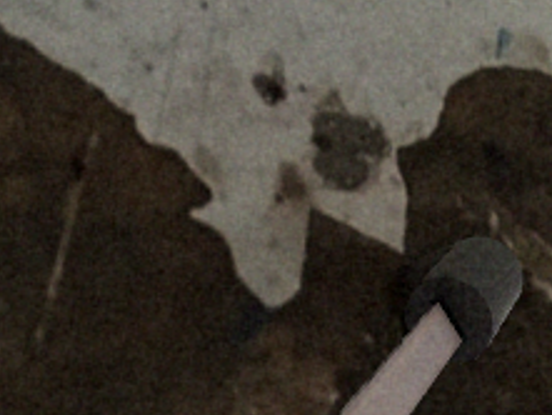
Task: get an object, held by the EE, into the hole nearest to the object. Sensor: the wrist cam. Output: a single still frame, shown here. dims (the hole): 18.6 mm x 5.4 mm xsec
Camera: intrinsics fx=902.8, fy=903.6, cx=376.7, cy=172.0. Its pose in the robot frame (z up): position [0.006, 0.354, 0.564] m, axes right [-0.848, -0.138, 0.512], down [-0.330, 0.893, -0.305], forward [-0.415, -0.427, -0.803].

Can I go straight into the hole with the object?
Not yet. Roll the object 2° clockwise, as seen from its rear end. Then push it straight in.
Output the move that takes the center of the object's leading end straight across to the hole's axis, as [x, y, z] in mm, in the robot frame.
[0.1, -0.1, 0.0]
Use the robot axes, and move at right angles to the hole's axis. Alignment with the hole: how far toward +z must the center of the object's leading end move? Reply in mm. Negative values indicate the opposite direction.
0.0
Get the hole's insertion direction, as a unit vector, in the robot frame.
[-0.60, -0.63, -0.48]
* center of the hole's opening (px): [448, 320]
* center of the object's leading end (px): [447, 323]
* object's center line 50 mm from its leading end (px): [397, 385]
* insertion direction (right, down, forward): [0.35, -0.22, 0.91]
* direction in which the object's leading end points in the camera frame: [0.36, -0.22, 0.90]
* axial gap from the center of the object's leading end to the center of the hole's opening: 2.2 mm
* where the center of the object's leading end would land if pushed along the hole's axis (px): [448, 321]
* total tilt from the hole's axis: 1°
